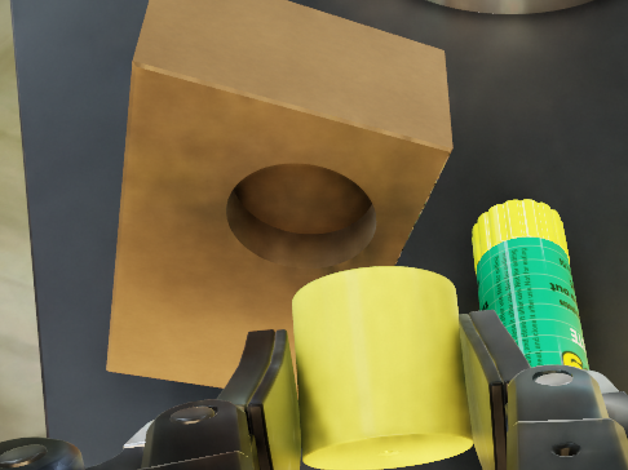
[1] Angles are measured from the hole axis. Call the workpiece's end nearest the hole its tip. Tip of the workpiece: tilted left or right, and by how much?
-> Left by 6°
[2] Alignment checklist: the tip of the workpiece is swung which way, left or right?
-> left
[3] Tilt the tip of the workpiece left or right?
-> Right
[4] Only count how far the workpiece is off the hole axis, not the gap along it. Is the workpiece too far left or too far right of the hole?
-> right
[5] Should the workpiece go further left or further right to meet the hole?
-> left
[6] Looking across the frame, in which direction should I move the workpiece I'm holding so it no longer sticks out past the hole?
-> To the left.
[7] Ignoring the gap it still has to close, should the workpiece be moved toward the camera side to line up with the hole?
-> No
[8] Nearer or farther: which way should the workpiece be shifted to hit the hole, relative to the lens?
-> Farther
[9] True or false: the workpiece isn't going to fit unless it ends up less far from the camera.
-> False
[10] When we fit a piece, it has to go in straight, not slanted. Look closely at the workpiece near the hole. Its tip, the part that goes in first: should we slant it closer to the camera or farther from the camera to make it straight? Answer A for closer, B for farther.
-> B
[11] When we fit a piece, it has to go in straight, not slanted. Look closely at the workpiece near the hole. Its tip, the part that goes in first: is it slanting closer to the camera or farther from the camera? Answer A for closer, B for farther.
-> A
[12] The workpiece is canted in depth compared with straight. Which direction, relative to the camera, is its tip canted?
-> Toward the camera
